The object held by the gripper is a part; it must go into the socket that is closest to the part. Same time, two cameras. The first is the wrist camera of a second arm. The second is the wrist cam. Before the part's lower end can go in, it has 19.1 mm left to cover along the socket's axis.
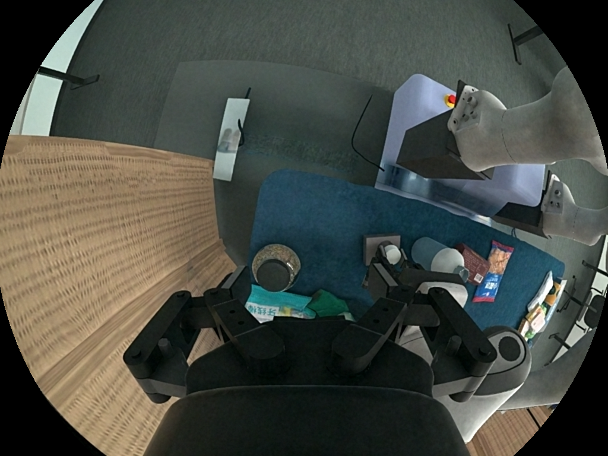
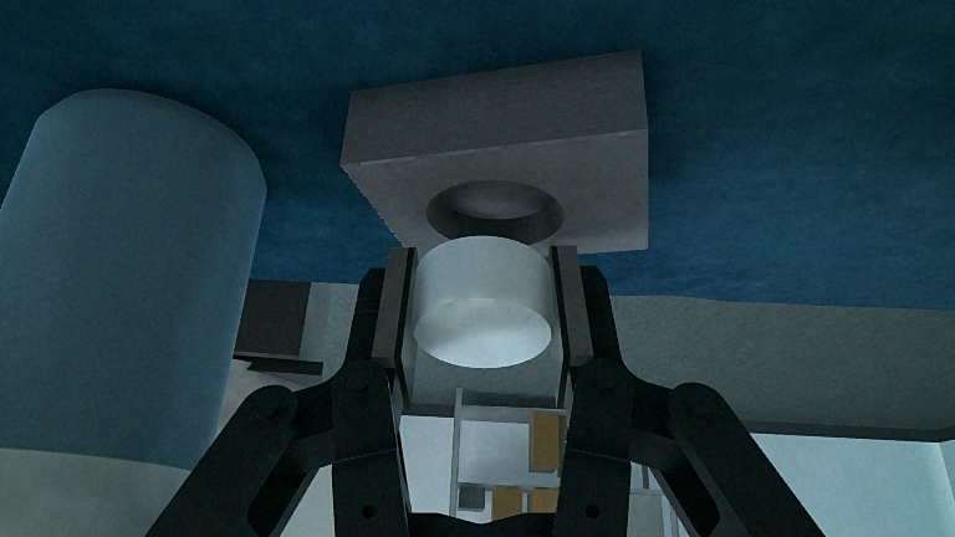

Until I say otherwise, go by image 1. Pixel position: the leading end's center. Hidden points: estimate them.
[389, 253]
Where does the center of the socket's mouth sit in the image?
[385, 249]
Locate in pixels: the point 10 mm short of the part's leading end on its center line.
[391, 255]
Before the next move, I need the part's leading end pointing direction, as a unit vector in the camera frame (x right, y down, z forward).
[0.08, -0.40, 0.91]
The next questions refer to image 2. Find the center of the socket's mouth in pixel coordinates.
[494, 217]
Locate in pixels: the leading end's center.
[483, 279]
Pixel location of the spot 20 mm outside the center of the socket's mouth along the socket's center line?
[492, 283]
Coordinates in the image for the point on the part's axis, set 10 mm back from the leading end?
[483, 310]
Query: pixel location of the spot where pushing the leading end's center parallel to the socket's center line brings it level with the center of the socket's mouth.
[486, 216]
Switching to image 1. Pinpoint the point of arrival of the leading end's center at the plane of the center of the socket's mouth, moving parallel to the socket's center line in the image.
[386, 250]
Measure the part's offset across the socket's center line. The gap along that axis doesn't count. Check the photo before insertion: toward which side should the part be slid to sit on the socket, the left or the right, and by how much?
The left, 2 mm
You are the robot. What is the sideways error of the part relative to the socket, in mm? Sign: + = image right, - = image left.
+2 mm
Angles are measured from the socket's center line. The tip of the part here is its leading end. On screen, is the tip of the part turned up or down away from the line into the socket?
up
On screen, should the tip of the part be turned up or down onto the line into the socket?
down
